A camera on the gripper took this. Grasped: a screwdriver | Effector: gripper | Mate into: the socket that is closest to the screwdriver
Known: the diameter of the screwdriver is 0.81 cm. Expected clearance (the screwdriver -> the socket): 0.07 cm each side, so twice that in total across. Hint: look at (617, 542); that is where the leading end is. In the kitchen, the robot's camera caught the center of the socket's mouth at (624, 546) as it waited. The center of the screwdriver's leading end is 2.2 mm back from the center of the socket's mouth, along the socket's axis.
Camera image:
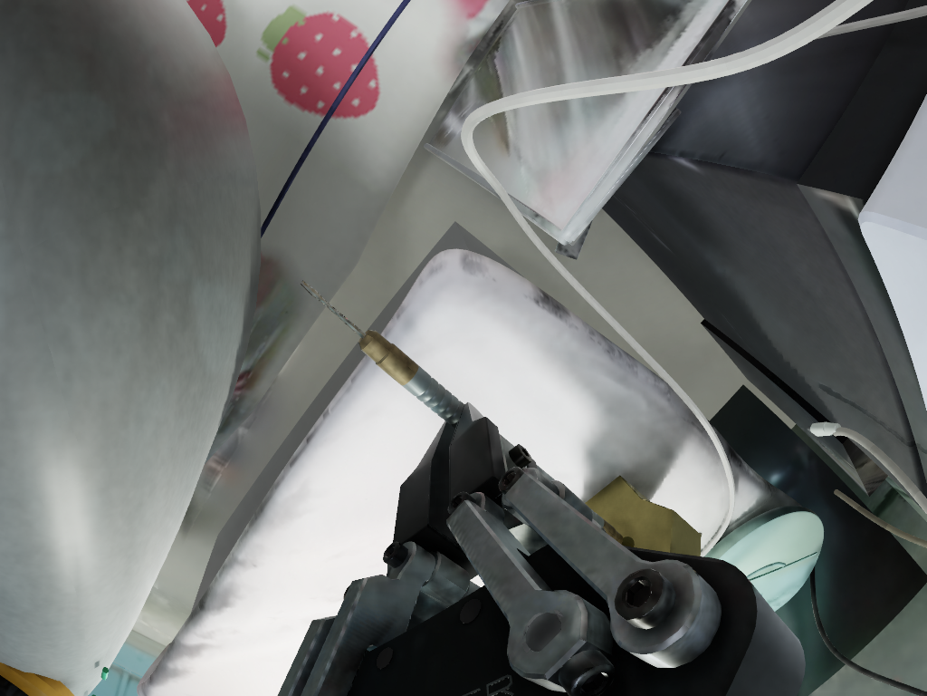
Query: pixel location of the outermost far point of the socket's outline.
(618, 541)
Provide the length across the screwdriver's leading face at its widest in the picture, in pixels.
16 px
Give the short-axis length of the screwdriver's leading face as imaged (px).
12 px
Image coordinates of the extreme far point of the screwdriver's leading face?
(612, 538)
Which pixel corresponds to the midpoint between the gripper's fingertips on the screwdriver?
(462, 411)
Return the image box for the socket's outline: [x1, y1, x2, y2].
[615, 536, 634, 556]
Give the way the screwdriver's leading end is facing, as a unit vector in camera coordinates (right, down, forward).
[0.69, 0.63, 0.36]
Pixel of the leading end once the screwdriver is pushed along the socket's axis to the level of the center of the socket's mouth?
(619, 543)
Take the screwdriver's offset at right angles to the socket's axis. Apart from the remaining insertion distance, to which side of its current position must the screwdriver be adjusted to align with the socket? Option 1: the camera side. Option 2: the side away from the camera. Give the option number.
1
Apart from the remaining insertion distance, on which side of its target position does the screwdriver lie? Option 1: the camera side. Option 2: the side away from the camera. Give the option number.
2
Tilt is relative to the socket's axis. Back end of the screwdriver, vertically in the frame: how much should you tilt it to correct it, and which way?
2°, down
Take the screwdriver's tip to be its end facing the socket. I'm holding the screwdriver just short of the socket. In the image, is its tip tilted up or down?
Down
